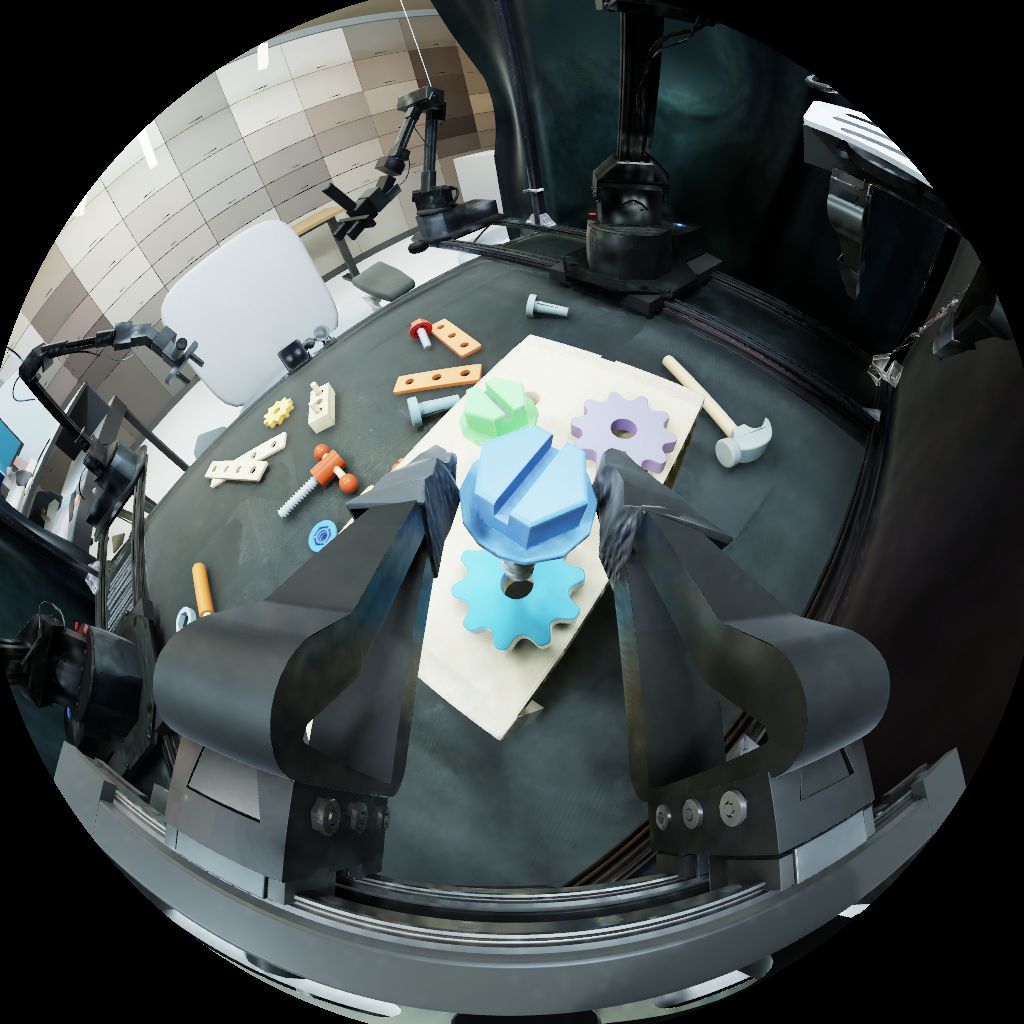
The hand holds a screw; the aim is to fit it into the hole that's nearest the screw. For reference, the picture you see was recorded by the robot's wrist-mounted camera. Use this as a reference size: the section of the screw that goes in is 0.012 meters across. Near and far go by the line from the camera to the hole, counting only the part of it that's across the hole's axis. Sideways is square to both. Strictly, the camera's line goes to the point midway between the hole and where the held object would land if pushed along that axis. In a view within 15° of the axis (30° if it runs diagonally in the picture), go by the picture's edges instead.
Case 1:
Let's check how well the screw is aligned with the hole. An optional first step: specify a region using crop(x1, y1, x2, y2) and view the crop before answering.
crop(460, 520, 590, 650)
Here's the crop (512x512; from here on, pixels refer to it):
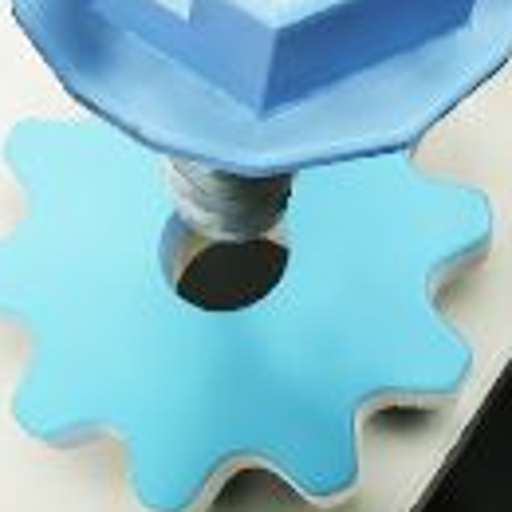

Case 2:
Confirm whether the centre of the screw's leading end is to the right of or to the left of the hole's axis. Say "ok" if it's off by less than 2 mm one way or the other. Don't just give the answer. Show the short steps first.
Bottom at (231, 188), hole at (224, 248)
Gap along the axis ≈ 14.3 mm
Pushed straight in, it lands at (251, 237)
Its miss has a component of 29.1 px right
Scale that way ≈ 9.99 px/mm
Offset = 29.1 / 9.99 = 2.9 mm
So: right

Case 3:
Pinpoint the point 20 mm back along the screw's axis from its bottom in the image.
(247, 99)

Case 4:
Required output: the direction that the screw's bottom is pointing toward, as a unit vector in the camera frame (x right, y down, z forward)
[-0.05, 0.49, 0.87]

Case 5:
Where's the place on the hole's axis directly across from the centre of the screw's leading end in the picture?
(201, 200)
